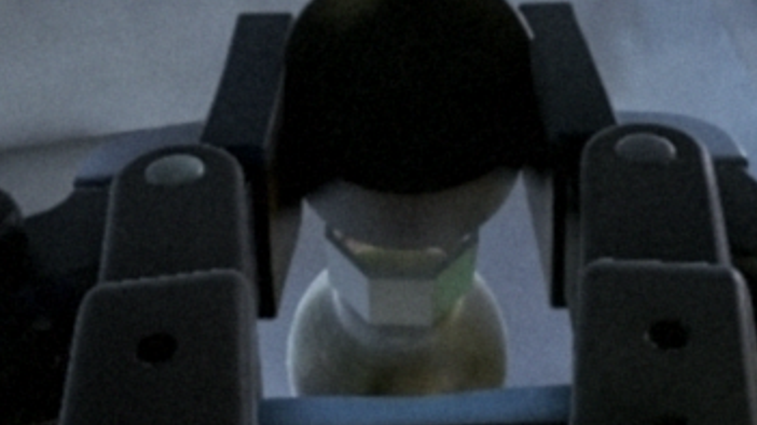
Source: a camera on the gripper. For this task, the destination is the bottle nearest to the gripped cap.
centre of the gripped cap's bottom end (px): (406, 139)
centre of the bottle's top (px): (402, 210)
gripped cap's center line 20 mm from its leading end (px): (408, 63)
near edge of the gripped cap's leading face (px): (405, 253)
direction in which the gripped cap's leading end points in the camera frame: [-0.03, 0.49, 0.87]
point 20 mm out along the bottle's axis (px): (403, 140)
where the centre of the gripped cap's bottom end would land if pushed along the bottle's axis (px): (405, 255)
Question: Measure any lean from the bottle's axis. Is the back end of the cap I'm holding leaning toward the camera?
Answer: Yes.
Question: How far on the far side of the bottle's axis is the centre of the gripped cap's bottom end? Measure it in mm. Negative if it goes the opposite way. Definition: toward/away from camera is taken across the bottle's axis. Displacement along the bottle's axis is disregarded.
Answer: -7.8
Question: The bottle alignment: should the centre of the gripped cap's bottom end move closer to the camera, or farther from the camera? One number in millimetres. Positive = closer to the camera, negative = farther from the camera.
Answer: -7.8
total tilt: 7.4°
